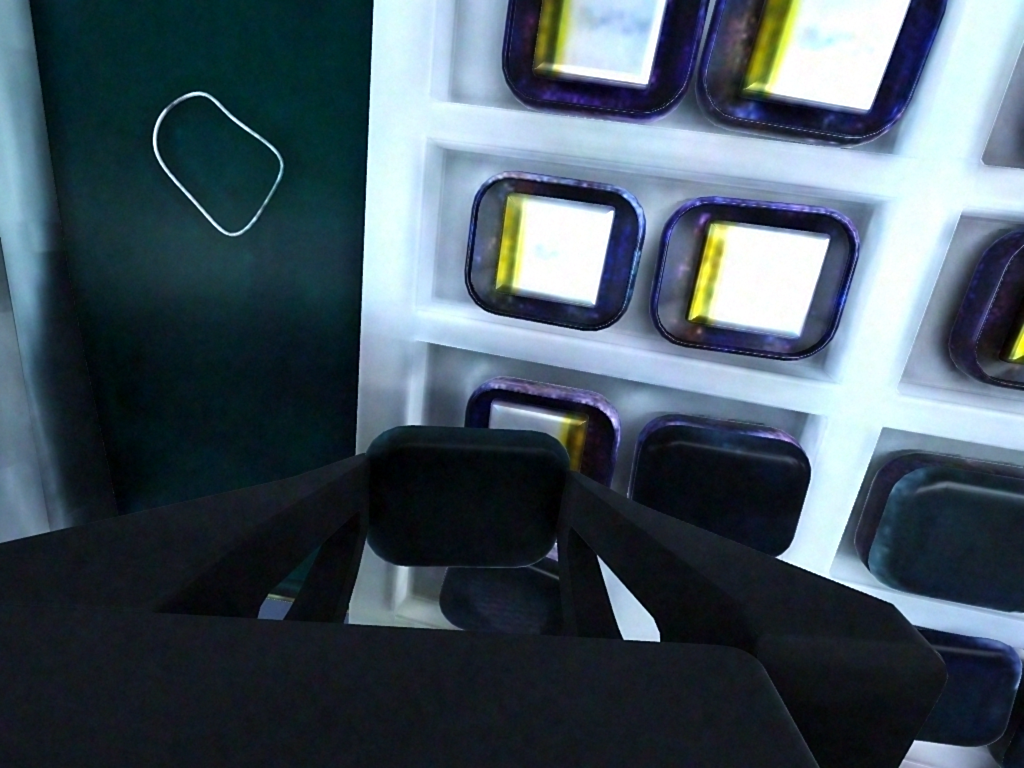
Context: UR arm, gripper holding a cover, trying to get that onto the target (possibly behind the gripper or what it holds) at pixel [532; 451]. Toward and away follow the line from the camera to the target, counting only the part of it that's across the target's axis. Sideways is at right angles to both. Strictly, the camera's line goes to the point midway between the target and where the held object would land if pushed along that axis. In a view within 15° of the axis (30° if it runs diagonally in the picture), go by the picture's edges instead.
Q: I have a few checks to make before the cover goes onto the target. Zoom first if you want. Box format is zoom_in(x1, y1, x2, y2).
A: zoom_in(290, 260, 610, 580)
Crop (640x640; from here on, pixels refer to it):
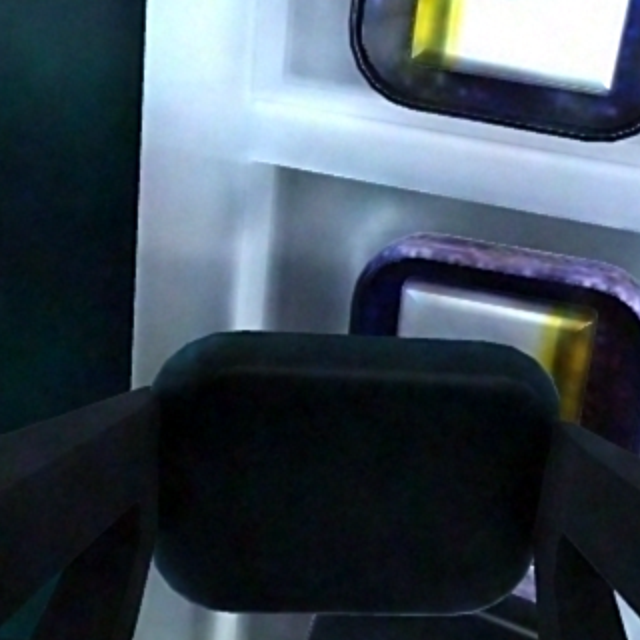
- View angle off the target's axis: 25°
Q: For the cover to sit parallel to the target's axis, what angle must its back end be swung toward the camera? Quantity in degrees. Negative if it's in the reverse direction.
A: 1
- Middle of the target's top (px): (485, 383)
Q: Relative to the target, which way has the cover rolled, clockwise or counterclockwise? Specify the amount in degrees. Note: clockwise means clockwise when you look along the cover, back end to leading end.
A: 0°
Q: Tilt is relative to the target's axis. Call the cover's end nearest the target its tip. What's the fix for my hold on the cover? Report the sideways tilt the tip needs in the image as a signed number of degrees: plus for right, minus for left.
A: 19°
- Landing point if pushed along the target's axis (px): (423, 355)
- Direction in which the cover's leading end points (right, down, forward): [-0.10, -0.42, 0.90]
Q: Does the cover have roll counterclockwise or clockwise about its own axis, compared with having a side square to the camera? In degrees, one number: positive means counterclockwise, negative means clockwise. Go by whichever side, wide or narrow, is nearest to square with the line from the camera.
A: -6
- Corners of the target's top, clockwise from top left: (401, 281), (598, 318), (568, 482), (382, 443)
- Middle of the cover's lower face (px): (353, 478)
